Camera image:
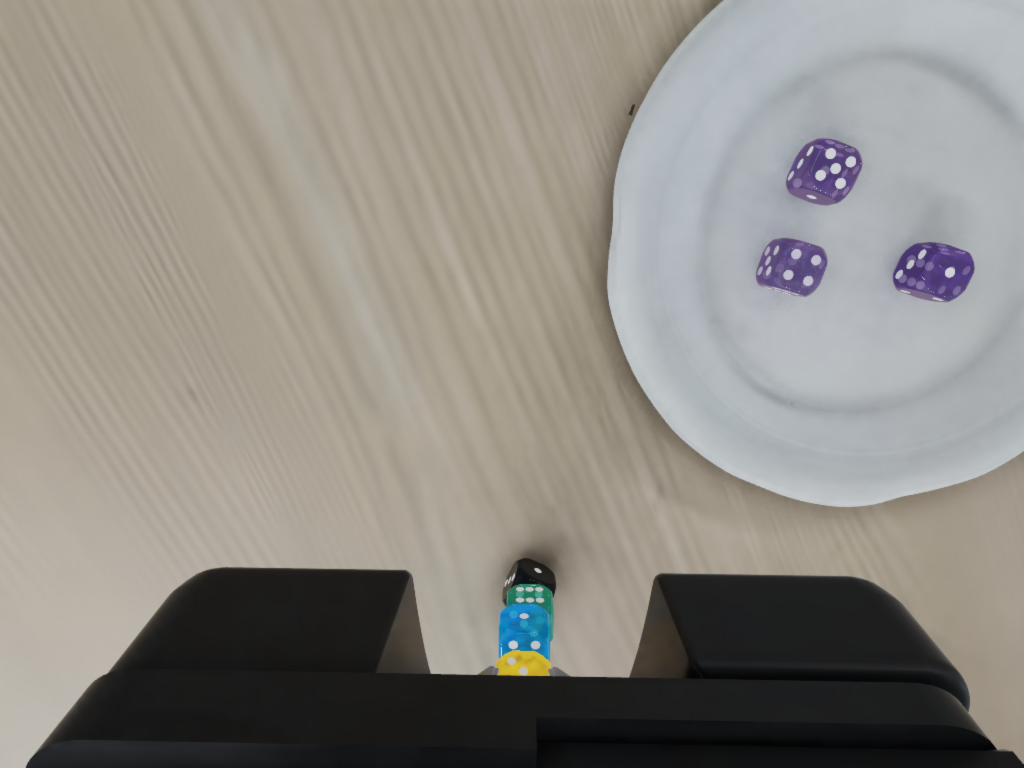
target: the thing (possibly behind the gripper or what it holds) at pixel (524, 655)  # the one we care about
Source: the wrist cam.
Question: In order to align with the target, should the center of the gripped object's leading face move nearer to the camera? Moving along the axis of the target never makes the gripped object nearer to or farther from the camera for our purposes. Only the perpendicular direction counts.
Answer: yes
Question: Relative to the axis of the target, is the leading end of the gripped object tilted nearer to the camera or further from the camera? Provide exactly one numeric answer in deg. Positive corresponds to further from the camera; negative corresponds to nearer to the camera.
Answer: -13
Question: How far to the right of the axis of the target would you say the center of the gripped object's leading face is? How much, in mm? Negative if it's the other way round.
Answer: -0.5
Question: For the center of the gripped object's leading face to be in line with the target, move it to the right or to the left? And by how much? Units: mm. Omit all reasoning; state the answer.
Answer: 0.5 mm right
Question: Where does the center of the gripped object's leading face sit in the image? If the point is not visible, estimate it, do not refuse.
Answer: [523, 667]
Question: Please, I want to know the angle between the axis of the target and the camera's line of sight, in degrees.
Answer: 36
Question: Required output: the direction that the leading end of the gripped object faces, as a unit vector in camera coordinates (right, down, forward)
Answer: [0.02, -0.40, 0.91]
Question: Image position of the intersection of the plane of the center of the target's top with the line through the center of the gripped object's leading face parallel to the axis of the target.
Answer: [522, 660]
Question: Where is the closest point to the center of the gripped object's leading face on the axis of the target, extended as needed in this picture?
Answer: [524, 661]
